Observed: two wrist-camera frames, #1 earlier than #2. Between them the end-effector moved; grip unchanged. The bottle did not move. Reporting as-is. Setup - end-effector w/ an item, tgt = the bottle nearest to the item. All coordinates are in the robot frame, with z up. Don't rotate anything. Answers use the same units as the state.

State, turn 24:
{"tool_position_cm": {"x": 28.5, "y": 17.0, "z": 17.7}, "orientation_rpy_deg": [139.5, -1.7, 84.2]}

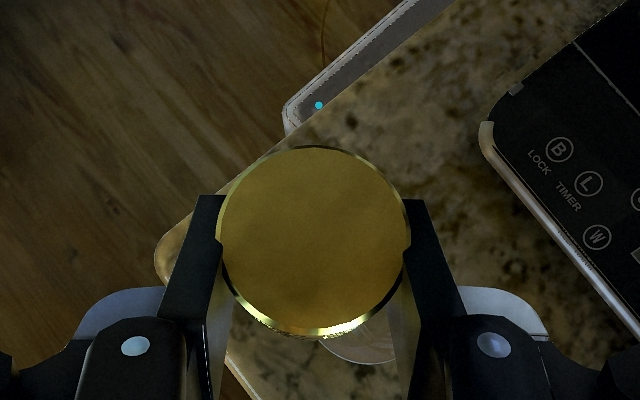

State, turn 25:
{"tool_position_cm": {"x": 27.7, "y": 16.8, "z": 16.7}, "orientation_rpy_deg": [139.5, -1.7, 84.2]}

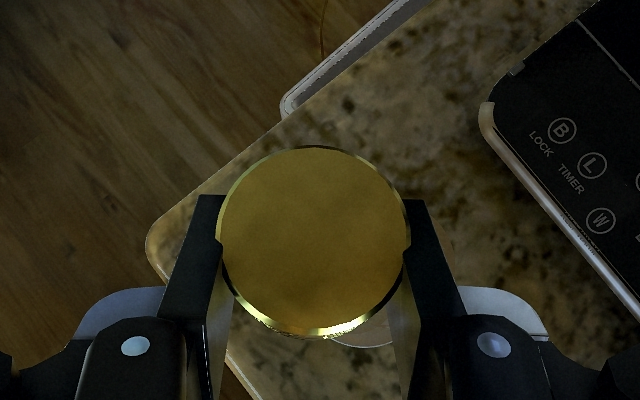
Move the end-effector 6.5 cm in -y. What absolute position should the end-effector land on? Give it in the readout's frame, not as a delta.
{"x": 27.7, "y": 10.3, "z": 16.7}
